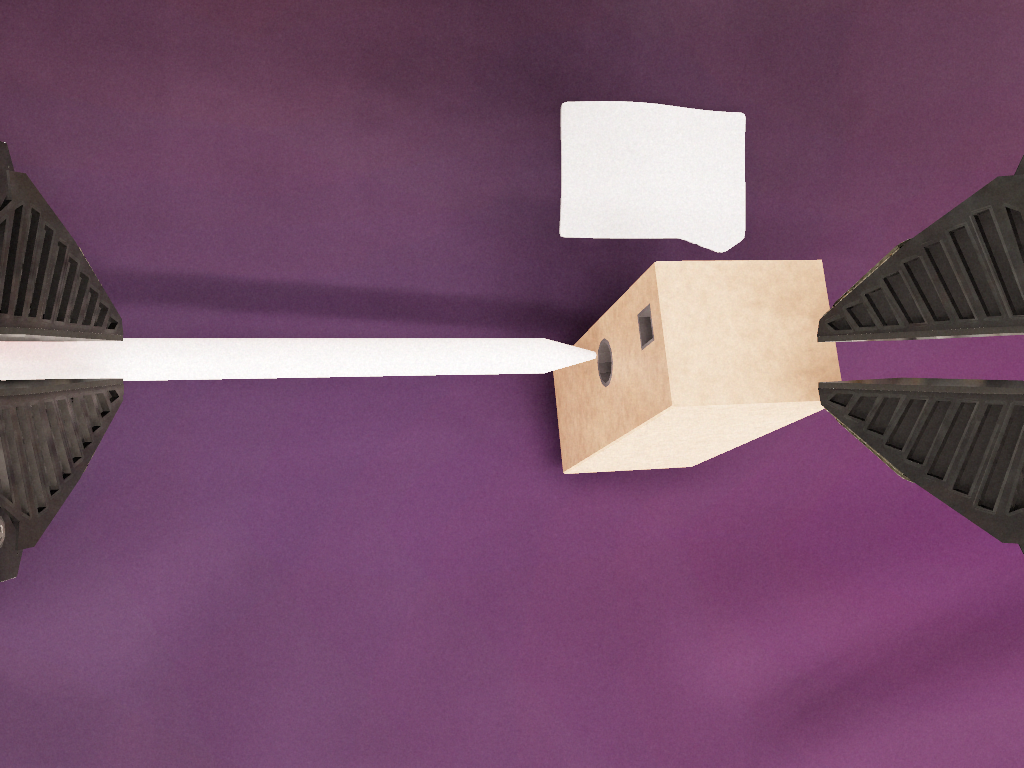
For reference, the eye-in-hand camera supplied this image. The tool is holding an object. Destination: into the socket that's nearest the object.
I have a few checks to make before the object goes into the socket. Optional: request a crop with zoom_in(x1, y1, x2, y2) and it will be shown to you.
zoom_in(500, 280, 640, 420)
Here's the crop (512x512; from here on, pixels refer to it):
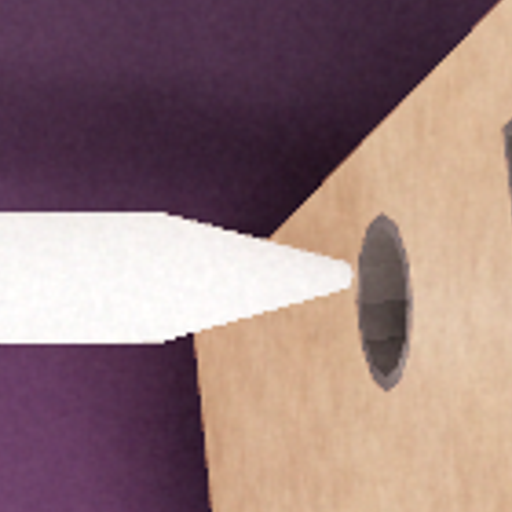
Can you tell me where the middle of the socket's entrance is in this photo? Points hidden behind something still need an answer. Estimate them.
(384, 302)
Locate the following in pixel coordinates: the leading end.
(350, 275)
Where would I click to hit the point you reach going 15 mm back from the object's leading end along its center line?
(160, 277)
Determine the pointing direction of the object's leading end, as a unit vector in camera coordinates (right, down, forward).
[0.89, -0.02, 0.46]
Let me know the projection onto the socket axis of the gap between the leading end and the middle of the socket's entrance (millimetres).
0
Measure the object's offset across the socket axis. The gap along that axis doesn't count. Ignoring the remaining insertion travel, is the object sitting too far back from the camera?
Yes.
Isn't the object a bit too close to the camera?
No
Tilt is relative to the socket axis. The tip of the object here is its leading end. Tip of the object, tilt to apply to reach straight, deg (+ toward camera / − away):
14.4°
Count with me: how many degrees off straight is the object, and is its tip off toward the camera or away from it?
14.4 degrees, away from the camera.
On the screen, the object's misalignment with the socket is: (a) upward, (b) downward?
(a) upward
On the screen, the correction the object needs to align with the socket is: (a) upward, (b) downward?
(b) downward
